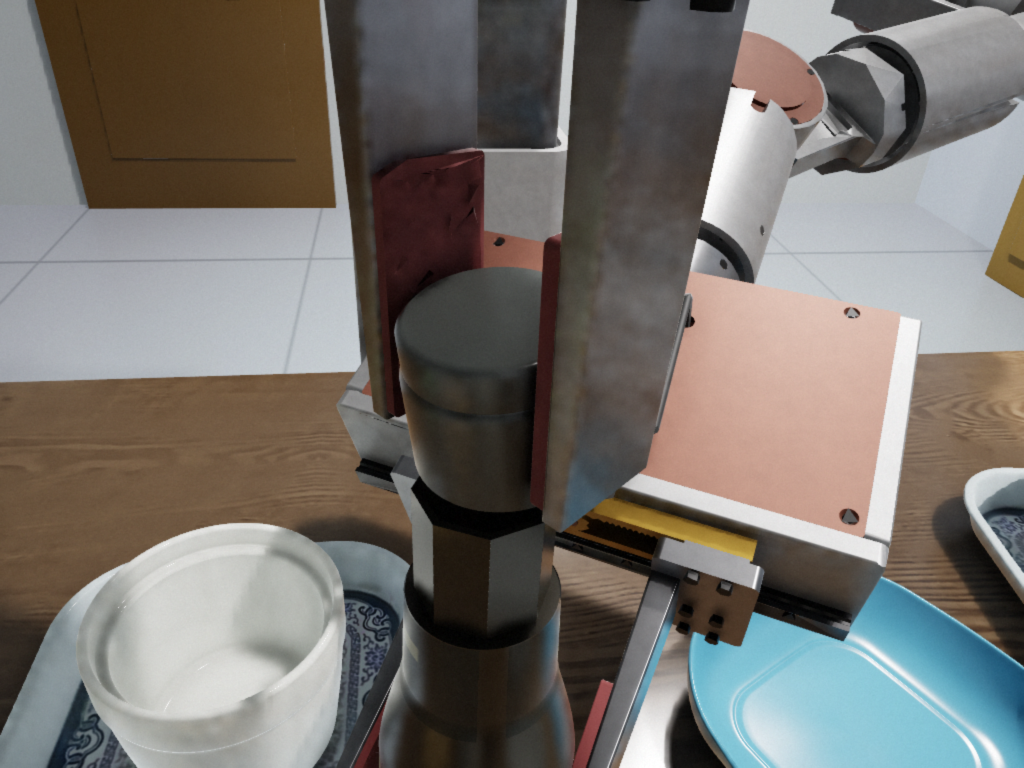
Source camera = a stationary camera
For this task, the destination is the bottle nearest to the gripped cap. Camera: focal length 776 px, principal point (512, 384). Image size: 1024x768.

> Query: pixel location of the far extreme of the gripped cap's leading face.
(505, 388)

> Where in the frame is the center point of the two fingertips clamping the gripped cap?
(505, 433)

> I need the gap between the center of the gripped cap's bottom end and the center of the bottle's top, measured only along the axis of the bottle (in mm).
7

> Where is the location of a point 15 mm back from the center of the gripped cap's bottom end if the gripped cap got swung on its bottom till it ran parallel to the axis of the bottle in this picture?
(508, 370)

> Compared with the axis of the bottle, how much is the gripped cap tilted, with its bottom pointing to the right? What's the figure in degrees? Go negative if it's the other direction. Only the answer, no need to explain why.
5.8

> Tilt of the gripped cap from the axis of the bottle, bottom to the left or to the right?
right

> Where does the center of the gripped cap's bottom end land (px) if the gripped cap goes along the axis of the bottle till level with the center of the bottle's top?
(503, 476)

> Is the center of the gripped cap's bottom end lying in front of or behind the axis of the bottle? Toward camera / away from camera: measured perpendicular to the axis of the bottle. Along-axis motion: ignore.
behind

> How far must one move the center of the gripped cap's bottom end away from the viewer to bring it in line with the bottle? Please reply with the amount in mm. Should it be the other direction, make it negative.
-3

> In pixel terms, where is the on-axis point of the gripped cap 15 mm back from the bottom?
(498, 375)

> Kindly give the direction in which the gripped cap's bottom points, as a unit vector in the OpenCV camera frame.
[0.06, 0.79, 0.61]

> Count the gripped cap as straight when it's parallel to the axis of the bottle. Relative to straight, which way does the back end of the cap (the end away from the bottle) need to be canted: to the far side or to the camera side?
Far side

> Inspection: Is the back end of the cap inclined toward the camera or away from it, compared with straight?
The back end is inclined 5.5° toward the camera.

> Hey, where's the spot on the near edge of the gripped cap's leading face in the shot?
(504, 512)

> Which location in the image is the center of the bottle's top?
(485, 487)

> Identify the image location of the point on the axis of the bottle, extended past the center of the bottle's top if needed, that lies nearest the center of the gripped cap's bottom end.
(486, 455)
